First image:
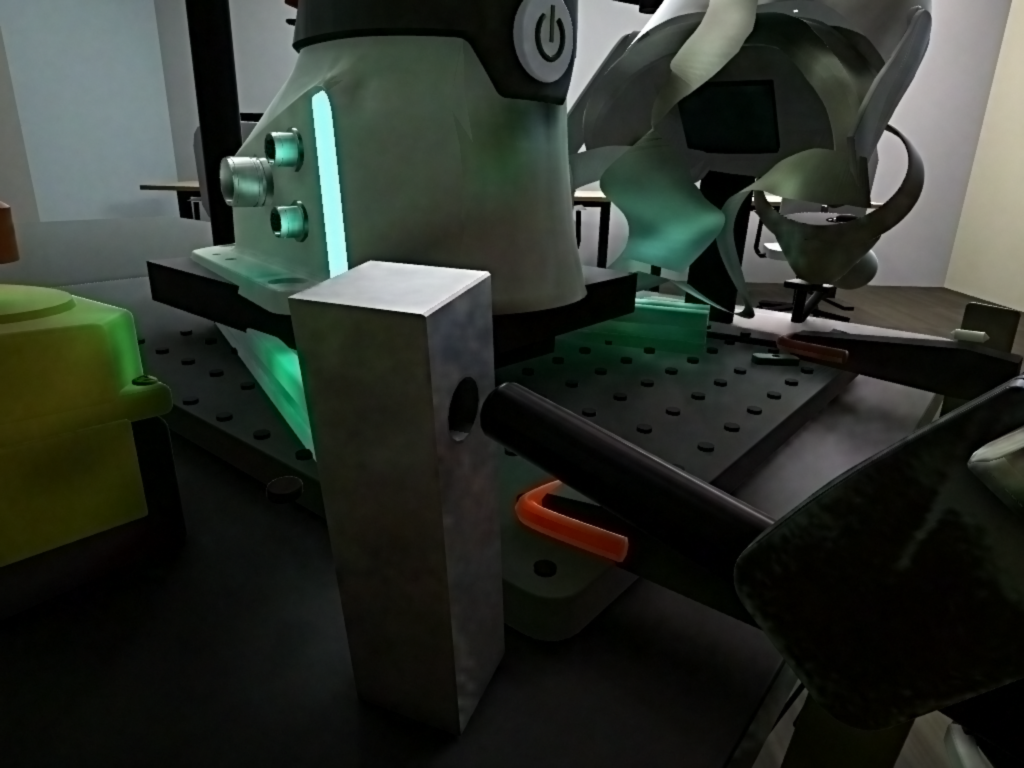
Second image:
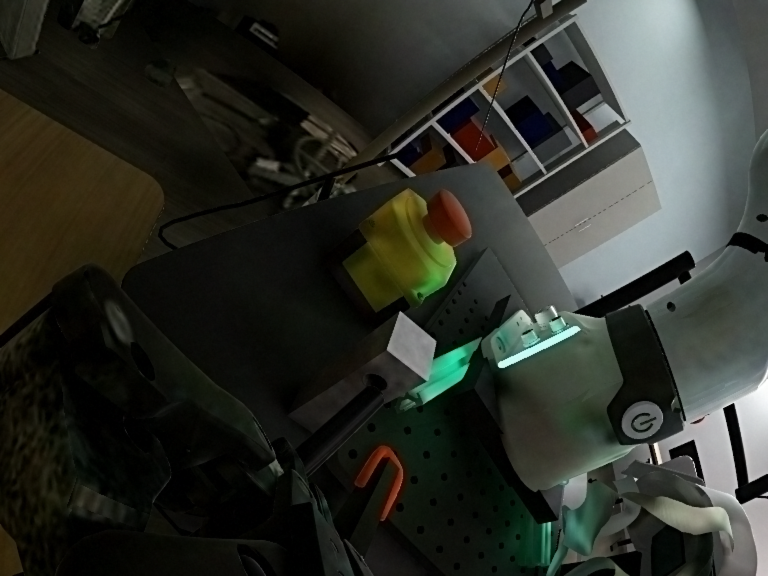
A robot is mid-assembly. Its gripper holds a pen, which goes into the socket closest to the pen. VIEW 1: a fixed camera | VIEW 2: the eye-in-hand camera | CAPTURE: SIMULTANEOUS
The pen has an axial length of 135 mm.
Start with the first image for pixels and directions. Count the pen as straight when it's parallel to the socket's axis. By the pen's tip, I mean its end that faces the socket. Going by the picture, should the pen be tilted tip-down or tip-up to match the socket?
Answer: tip-down
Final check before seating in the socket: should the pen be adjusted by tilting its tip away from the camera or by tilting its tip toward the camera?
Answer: It should be adjusted by tilting its tip 15° toward the camera.
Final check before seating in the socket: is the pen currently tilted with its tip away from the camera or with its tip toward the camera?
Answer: It is tilted with its tip 15° away from the camera.
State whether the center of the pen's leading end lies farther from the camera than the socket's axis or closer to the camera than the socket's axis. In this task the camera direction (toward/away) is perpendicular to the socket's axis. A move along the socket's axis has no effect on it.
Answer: Farther
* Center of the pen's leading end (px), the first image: (496, 406)
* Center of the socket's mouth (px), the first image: (464, 408)
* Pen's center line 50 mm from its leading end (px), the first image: (764, 557)
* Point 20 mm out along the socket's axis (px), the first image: (573, 428)
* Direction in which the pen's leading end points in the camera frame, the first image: [-0.73, -0.38, 0.57]
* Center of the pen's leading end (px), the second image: (376, 393)
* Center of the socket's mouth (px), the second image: (374, 382)
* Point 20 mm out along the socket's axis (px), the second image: (362, 417)
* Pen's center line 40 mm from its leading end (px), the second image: (316, 450)
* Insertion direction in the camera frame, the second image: [0.24, -0.56, 0.79]
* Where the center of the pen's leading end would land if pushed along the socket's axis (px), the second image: (379, 385)
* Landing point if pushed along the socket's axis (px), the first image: (470, 402)
